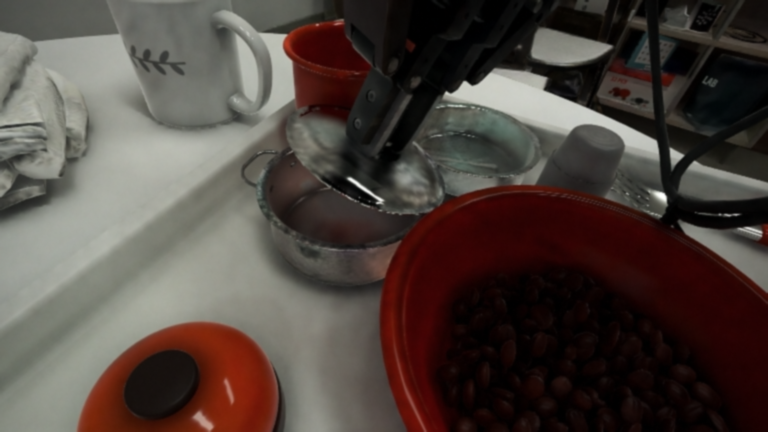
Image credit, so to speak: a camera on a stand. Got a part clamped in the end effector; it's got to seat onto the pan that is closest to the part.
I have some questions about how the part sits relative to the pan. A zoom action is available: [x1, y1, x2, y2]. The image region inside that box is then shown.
[160, 0, 560, 400]
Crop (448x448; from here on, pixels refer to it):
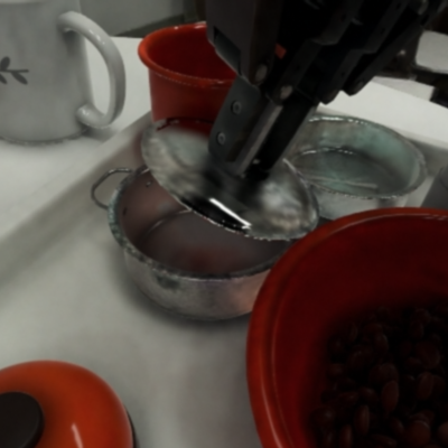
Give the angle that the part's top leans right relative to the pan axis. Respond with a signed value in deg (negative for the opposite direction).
20
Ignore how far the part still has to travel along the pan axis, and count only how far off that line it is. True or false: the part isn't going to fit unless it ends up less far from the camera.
True
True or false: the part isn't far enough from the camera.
False
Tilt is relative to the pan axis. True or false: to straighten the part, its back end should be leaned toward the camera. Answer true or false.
true
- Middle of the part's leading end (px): (235, 173)
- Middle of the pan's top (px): (211, 205)
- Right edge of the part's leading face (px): (317, 204)
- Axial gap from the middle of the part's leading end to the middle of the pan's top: 1.8 cm
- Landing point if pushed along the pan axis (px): (233, 203)
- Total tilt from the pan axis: 20 degrees
